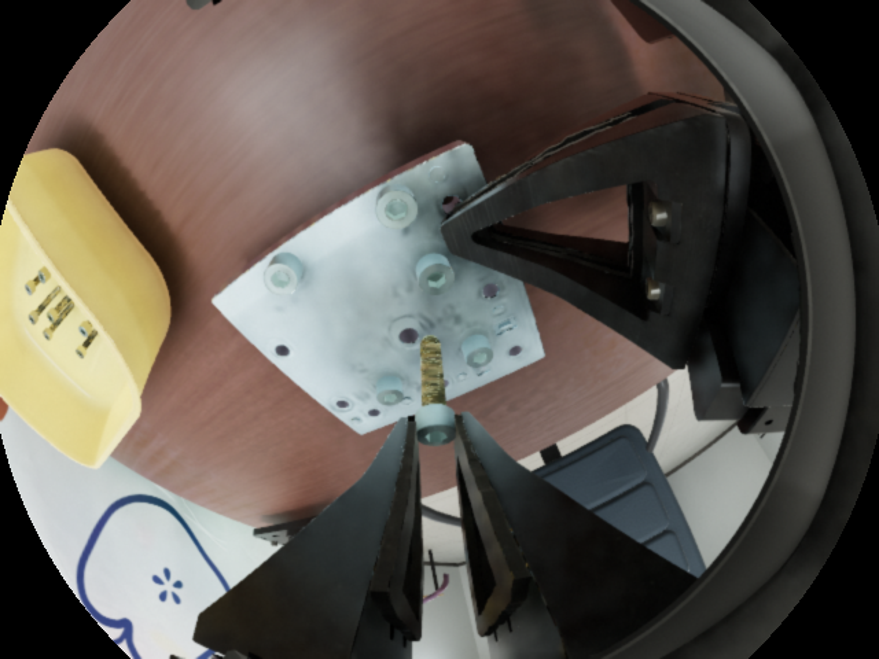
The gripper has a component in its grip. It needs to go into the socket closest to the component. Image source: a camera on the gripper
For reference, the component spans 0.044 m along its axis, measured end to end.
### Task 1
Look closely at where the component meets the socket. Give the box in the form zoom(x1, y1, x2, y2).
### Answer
zoom(350, 280, 490, 420)
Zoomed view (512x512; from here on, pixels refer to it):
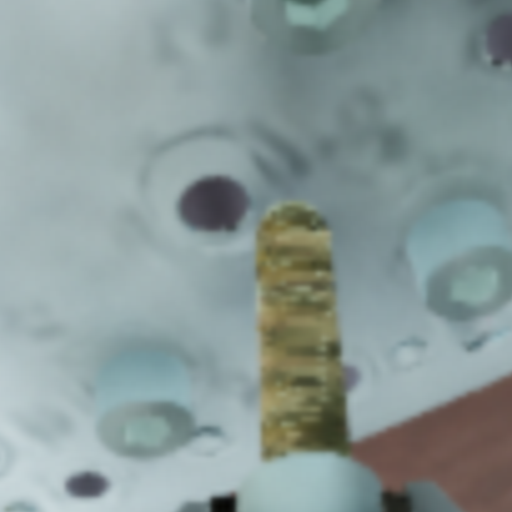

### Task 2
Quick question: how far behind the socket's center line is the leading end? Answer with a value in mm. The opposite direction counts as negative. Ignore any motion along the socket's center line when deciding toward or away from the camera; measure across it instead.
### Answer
-2.3

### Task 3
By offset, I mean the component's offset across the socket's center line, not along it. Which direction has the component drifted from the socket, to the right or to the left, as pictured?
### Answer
It has drifted to the right.

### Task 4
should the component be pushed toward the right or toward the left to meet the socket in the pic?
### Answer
toward the left

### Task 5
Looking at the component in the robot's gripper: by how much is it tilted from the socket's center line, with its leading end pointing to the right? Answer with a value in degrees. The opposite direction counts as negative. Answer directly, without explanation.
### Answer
6

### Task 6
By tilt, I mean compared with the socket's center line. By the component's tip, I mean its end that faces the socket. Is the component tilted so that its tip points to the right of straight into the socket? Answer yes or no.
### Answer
yes

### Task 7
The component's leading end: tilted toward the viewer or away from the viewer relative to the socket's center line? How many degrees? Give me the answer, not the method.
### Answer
1° away
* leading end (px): (293, 221)
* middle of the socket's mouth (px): (215, 206)
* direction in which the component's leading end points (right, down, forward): [-0.06, -0.63, 0.78]
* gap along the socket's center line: 7.7 mm
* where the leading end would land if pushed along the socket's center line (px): (283, 176)
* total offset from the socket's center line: 8.5 mm
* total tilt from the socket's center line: 6°
